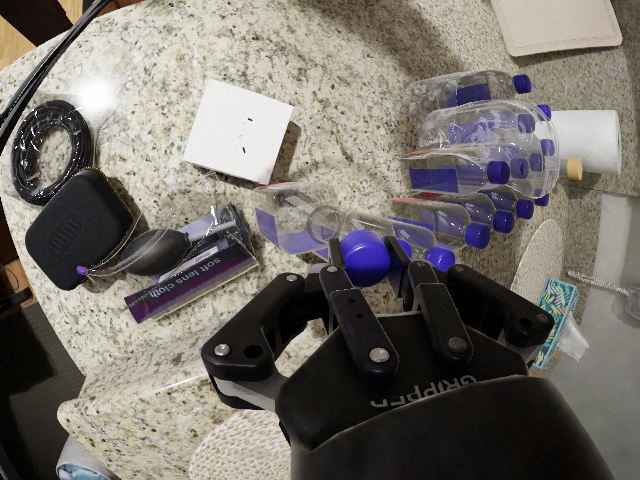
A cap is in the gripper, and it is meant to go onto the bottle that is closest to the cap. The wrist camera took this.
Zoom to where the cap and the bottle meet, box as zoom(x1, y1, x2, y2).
zoom(290, 170, 410, 290)
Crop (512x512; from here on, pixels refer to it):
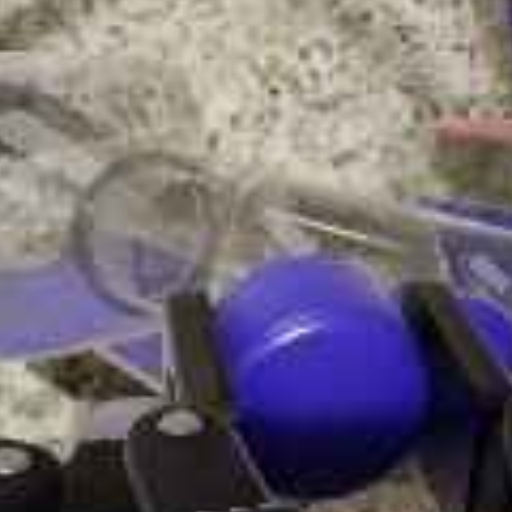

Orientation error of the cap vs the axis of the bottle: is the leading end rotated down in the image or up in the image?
Up

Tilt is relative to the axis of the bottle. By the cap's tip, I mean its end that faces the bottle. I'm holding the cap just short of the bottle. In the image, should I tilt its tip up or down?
Down

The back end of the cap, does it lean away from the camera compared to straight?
No

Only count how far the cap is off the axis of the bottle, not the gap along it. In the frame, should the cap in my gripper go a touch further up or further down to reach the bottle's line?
up

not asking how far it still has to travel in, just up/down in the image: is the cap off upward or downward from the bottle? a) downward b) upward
a
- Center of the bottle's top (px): [198, 251]
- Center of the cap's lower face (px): [300, 351]
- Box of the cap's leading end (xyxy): [197, 254, 401, 441]
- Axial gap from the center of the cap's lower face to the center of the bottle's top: 35.7 mm
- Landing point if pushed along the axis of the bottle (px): [191, 302]
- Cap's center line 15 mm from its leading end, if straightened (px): [358, 377]
